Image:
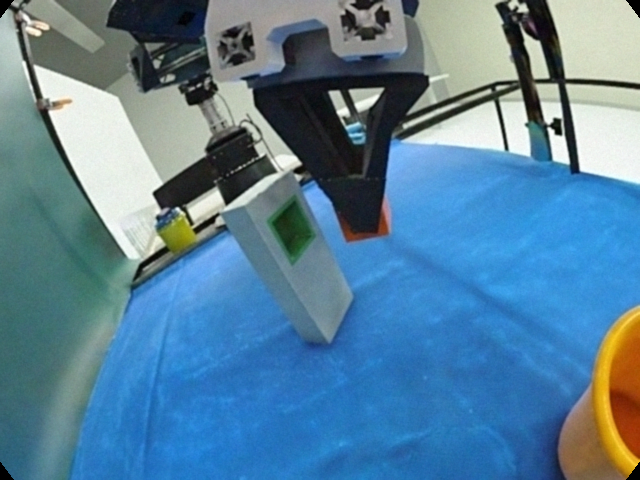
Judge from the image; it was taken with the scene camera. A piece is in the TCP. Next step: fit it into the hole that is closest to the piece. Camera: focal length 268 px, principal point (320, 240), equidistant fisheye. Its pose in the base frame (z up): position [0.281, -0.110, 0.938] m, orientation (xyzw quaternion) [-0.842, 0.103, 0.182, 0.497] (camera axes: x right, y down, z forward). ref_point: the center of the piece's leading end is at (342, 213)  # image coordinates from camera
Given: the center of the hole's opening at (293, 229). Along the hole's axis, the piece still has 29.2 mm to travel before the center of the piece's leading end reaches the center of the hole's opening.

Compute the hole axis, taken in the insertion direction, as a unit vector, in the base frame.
[-0.89, 0.45, 0.00]
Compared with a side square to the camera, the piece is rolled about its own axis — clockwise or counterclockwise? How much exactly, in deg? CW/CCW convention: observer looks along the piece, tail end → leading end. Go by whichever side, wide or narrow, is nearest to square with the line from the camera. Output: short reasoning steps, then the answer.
Across its leading end, its midline runs from (335, 193) to (349, 232)
Square to the camera, that would run from (337, 191) to (347, 235)
So it's rolled about 24° counterclockwise
Answer: counterclockwise, 24°
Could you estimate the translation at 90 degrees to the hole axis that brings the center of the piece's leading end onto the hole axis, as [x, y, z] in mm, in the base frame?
[-4.7, -9.3, 0.8]
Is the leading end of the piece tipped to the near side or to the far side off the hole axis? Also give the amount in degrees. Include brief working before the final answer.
If it were straight, the piece would be seen about 61° from end-on
It's seen about 73° from end-on
Its tail end leans 73 - 61 = 12° to the far side, so its leading end points to the near side
Answer: near side, 12°
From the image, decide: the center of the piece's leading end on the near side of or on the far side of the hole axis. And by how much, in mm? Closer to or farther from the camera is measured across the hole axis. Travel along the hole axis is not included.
far side, 9.6 mm
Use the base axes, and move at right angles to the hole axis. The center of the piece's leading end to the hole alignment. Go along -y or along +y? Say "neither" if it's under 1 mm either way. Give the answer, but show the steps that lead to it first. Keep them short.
Move toward the bottom of the picture ≈ 4.1 mm, along [-0.21, -0.41, -0.89]
Move to the far side ≈ -9.6 mm, along [0.40, 0.79, -0.46]
y: 4.1 × -0.41 + -9.6 × 0.79 = -9.3 mm
Answer: -y
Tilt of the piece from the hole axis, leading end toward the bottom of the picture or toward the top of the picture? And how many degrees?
down, 3°
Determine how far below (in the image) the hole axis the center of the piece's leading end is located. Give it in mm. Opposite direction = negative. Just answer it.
-4.1
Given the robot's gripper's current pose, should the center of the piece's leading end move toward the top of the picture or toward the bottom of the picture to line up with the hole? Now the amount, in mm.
down, 4.1 mm
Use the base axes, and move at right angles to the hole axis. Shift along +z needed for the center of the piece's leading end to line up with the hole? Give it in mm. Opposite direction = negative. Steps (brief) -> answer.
Move toward the bottom of the picture ≈ 4.1 mm, along [-0.21, -0.41, -0.89]
Move to the far side ≈ -9.6 mm, along [0.40, 0.79, -0.46]
z: 4.1 × -0.89 + -9.6 × -0.46 = 0.8 mm
Answer: 0.8
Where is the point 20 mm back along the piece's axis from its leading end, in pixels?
(376, 205)
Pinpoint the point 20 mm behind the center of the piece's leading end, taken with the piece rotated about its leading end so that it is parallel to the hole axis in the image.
(375, 207)
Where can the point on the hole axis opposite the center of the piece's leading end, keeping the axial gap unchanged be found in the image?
(335, 222)
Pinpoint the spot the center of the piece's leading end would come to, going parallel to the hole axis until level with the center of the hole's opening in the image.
(302, 220)
